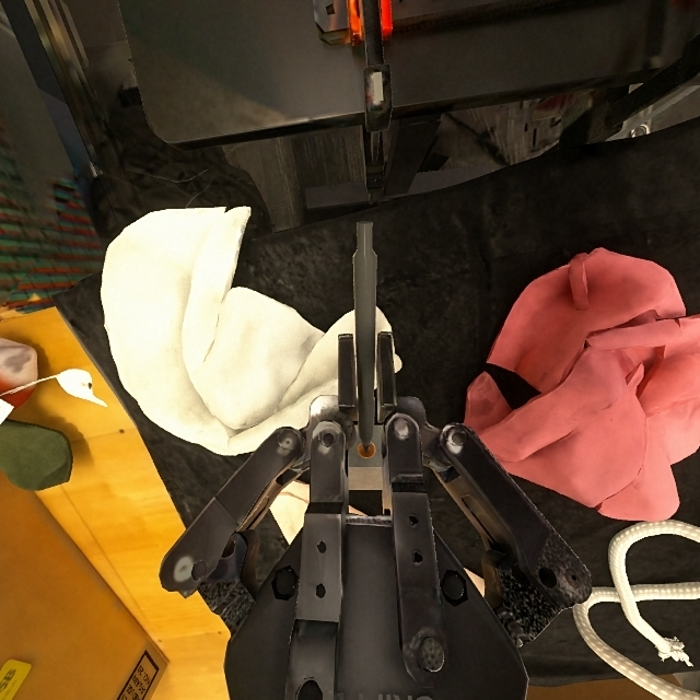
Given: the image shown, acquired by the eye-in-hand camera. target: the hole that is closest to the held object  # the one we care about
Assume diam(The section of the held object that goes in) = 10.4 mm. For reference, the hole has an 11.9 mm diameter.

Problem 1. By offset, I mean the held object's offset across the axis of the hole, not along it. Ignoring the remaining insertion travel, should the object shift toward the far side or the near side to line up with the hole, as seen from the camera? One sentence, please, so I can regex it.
It should shift toward the far side.
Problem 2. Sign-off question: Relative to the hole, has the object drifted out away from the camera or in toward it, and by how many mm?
In toward the camera, 6.7 mm
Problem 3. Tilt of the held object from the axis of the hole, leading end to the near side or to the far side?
Near side
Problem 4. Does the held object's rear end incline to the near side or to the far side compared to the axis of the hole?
Far side
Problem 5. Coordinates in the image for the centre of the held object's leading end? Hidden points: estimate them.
(366, 451)
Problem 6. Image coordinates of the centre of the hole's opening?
(366, 449)
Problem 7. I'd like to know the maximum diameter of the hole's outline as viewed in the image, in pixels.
17 px
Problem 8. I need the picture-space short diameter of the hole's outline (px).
15 px
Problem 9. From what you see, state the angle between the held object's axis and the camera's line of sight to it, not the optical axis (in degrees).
36°
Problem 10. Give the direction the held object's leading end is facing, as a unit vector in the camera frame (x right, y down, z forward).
[0.04, 0.83, 0.56]
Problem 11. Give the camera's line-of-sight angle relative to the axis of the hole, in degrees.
28°
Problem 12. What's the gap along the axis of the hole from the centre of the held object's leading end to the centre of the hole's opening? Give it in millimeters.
9.7 mm
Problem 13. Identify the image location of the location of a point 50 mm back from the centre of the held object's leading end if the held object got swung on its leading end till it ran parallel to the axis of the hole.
(366, 407)
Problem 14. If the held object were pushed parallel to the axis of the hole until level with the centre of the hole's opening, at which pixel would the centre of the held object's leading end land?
(366, 458)
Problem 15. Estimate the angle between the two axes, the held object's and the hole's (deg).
8°
